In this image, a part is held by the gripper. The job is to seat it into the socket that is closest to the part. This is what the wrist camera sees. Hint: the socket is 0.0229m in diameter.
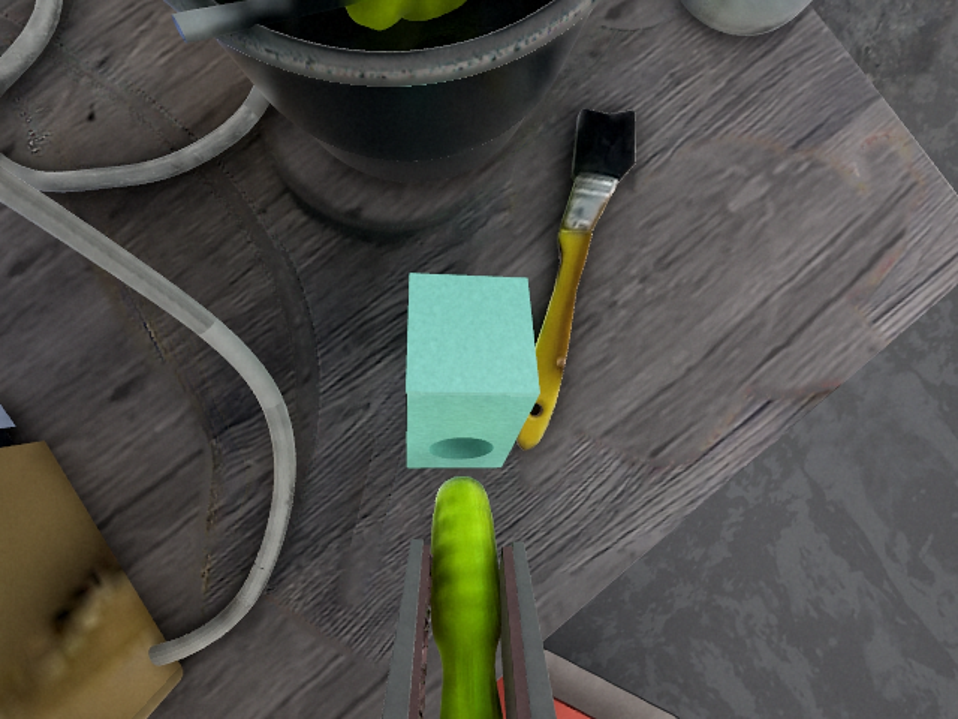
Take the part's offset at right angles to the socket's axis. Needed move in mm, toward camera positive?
3.0 mm

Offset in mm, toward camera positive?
-3.0 mm

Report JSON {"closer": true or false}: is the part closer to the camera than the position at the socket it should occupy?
{"closer": false}

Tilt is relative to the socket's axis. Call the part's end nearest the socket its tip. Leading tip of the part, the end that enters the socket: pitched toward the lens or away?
Away

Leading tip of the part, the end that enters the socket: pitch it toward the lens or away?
Toward the lens

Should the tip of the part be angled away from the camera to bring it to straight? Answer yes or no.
no
